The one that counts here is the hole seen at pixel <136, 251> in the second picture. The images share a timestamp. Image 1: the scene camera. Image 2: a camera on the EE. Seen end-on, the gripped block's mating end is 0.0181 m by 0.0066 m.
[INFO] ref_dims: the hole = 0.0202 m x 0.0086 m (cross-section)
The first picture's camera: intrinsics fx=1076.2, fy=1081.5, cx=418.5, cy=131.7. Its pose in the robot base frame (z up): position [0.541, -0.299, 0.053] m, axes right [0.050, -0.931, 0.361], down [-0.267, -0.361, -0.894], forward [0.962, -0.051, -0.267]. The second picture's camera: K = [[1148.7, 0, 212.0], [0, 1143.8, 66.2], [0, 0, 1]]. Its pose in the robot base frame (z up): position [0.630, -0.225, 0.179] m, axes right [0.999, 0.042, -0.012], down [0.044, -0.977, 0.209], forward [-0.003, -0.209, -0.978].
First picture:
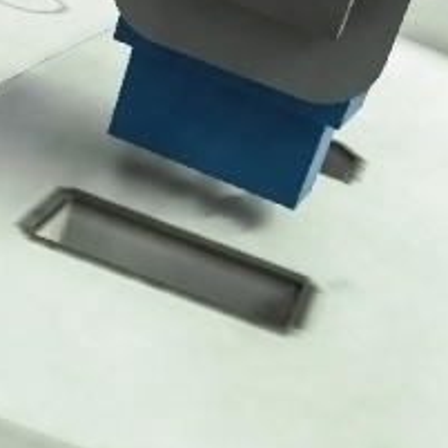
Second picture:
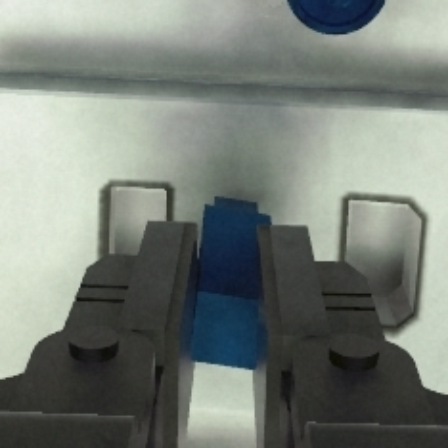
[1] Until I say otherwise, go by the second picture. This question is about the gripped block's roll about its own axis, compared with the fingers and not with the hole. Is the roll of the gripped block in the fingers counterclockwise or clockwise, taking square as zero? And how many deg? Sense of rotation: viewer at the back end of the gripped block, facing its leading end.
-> clockwise, 5°

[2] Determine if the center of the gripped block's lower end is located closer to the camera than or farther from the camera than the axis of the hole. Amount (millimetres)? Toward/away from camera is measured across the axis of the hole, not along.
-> closer, 2.2 mm

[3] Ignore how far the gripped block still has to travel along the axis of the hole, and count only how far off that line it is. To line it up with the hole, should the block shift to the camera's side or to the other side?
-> the other side

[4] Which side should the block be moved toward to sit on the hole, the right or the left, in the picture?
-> left

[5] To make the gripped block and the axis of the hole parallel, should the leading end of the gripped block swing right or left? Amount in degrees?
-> 0°

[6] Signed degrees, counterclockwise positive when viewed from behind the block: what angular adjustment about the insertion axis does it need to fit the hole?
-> +4
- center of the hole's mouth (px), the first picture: x=173, y=257
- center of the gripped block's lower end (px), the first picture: x=212, y=162
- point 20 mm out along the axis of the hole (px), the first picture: x=255, y=20
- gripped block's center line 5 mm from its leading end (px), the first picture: x=229, y=112
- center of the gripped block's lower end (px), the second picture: x=228, y=255
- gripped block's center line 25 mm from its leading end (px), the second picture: x=228, y=327
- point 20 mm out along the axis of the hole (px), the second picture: x=124, y=306
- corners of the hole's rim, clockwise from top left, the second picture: x=109, y=186, x=166, y=189, x=162, y=315, x=106, y=312
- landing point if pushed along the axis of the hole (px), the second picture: x=228, y=247
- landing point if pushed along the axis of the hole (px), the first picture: x=201, y=193
